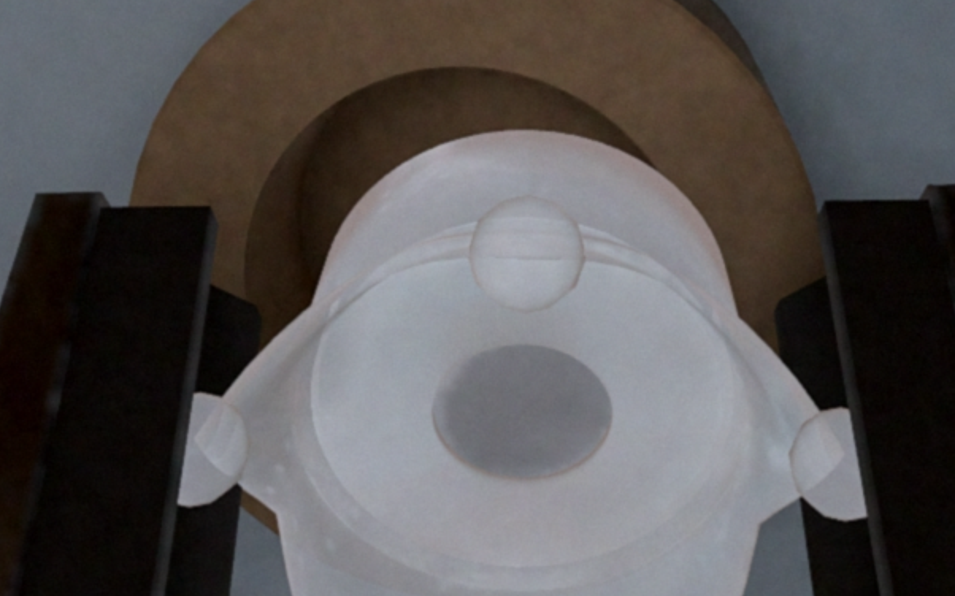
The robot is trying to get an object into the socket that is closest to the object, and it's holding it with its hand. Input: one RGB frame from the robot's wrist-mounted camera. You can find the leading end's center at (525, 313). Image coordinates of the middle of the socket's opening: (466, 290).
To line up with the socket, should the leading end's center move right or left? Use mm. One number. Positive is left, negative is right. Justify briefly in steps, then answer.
Leading end at (525, 313), socket at (466, 290)
Gap along the axis ≈ 5.0 mm
Pushed straight in, it lands at (531, 293)
Its miss has a component of 62.2 px right
Scale that way ≈ 10.09 px/mm
Offset = 62.2 / 10.09 = 6.2 mm
So: +6.2
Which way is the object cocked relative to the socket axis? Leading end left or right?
left
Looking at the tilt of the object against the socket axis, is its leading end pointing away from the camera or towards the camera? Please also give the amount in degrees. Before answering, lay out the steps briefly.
Leading end at (525, 313)
30 mm back along its center line: (518, 552)
If it were straight, that would be at (477, 477)
The difference has a component of 62.5 px away from the camera
At about 12.75 px/mm, that's 62.5 / 12.75 = 4.9 mm
Its rear end leans asin(4.9 / 30) = 9° that way, so its leading end points towards the camera
So: 9° towards
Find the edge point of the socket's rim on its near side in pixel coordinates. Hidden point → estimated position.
(541, 80)
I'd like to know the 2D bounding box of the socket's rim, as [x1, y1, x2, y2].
[244, 67, 694, 496]
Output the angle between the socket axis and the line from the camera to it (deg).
23
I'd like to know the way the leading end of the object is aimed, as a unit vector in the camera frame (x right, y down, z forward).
[-0.01, -0.40, 0.92]
